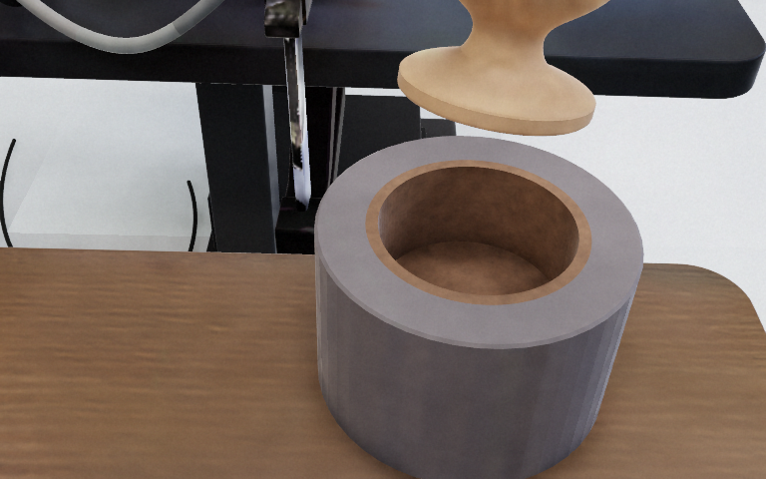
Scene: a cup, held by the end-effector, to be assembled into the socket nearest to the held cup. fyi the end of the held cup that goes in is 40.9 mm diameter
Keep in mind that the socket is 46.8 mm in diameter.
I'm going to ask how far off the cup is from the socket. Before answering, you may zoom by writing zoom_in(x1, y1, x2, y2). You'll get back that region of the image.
zoom_in(270, 0, 690, 420)
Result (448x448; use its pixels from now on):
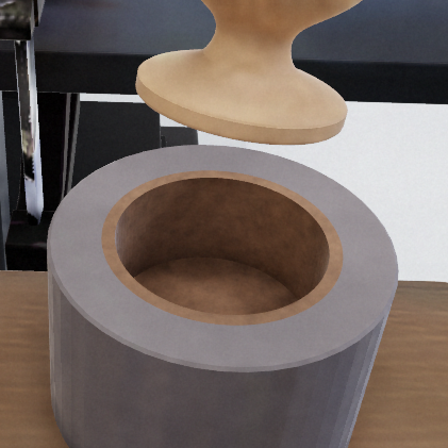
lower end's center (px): (238, 104)
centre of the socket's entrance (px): (221, 240)
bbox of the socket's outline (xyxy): [115, 177, 329, 315]
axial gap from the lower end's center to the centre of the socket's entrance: 34.3 mm
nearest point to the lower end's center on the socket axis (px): (239, 104)
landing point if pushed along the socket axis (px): (220, 240)
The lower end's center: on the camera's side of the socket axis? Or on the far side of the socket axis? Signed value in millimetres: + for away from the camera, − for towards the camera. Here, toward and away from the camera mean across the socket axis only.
-0.1
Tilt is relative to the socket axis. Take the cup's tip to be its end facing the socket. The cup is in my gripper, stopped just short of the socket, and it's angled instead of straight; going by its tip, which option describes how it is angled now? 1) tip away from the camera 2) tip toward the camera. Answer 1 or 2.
2
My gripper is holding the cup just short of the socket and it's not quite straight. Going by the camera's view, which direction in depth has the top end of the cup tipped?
Away from the camera
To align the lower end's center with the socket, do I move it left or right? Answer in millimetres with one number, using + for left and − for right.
-0.2
